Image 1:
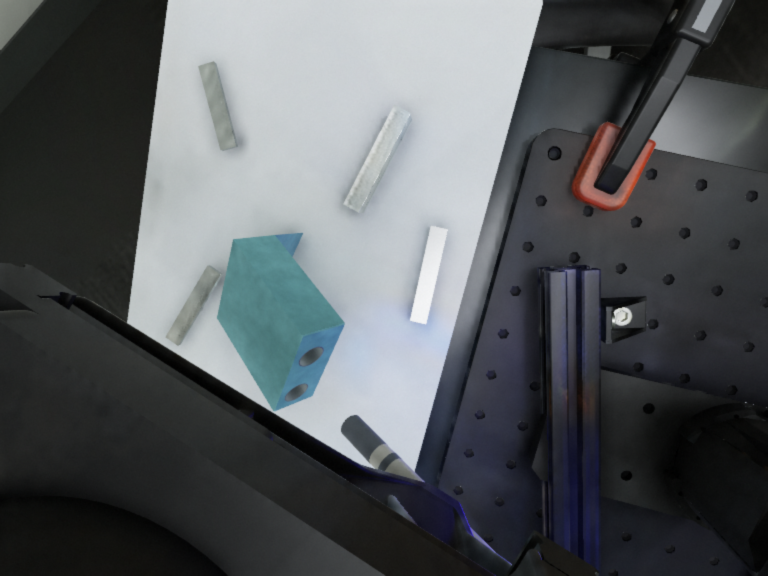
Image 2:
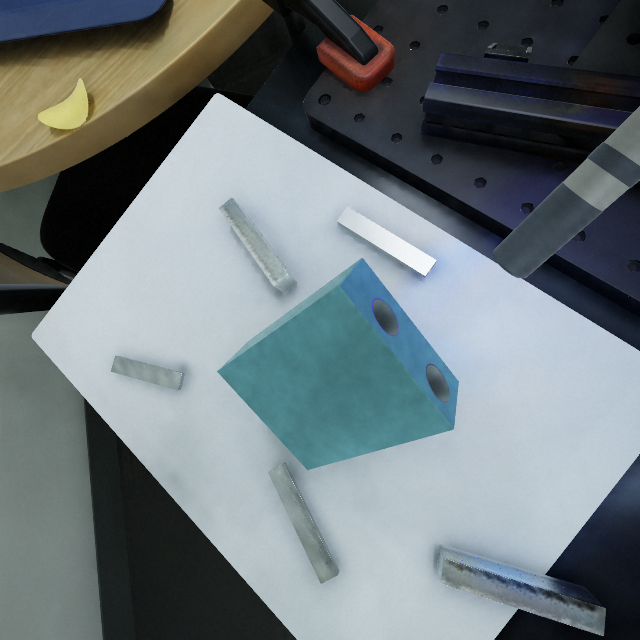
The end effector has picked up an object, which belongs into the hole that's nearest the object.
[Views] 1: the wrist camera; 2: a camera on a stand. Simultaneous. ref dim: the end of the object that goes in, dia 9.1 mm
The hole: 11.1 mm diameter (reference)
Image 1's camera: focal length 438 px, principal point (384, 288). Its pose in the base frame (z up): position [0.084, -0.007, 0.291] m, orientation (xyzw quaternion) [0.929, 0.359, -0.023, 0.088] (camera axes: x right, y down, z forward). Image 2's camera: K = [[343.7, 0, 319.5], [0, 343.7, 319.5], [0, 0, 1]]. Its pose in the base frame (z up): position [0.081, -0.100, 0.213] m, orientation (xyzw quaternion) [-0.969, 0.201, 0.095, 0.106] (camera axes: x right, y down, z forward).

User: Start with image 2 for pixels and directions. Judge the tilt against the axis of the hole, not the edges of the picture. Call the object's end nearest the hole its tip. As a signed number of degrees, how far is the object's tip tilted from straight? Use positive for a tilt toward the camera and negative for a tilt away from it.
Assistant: -8°

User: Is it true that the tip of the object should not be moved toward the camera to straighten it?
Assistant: No

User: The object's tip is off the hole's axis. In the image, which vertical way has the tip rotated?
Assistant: Down

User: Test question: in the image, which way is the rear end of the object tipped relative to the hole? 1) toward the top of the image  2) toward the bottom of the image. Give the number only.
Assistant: 1

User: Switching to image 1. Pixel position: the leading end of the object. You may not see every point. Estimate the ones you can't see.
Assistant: (349, 423)

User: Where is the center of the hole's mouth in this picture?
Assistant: (311, 356)

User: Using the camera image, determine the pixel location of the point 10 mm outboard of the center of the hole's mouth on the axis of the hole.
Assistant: (323, 374)

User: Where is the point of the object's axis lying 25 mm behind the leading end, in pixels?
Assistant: (391, 466)

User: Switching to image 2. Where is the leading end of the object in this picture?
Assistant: (507, 265)

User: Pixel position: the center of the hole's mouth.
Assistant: (385, 316)

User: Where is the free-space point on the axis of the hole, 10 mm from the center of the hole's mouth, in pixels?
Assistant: (415, 300)

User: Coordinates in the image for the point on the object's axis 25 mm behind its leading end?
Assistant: (618, 162)

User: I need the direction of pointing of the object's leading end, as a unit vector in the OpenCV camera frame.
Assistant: [-0.44, 0.63, 0.65]

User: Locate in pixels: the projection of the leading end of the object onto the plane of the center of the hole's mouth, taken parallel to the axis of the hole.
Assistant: (391, 327)

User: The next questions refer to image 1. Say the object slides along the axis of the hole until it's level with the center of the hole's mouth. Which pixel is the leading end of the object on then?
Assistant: (306, 362)

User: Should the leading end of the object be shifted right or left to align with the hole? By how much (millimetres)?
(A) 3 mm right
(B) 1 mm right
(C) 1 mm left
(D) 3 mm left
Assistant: A

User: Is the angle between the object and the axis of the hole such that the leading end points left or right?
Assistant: left

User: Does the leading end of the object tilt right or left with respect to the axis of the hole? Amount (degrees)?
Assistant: left, 8°
